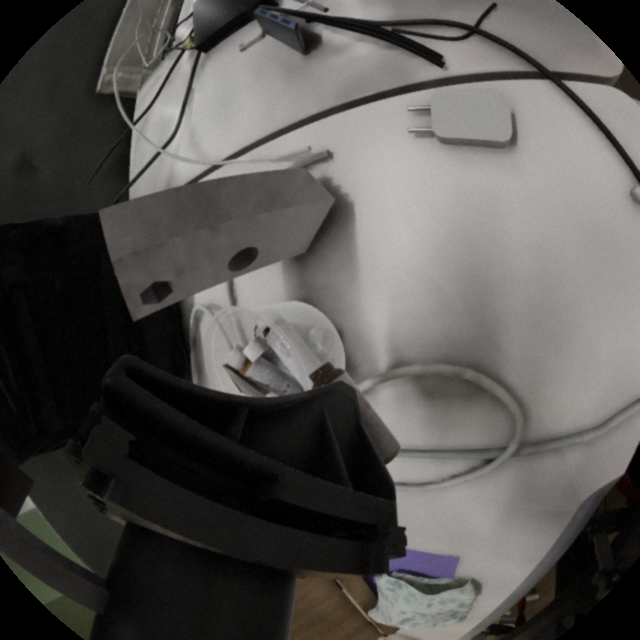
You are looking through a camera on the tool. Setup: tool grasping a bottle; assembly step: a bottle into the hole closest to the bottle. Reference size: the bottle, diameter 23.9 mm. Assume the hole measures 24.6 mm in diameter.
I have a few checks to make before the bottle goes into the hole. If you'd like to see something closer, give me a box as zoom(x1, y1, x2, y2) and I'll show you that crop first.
zoom(150, 200, 480, 530)
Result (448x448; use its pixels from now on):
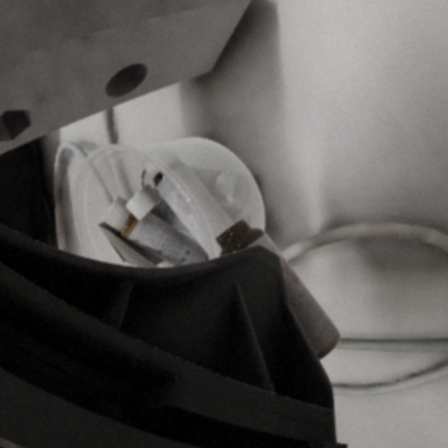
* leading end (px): (229, 229)
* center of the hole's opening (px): (126, 80)
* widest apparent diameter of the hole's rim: 48 px
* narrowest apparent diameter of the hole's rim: 23 px
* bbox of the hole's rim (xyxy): [105, 63, 147, 97]
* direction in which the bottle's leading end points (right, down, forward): [-0.59, -0.79, 0.20]
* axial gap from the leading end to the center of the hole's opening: 9.02 cm
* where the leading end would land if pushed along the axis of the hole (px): (125, 78)
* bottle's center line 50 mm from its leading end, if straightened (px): (294, 317)

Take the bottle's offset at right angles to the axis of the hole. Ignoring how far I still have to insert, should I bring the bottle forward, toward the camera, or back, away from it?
I should bring it back.

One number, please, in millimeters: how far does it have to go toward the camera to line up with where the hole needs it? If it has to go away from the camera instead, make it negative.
-2.7 mm
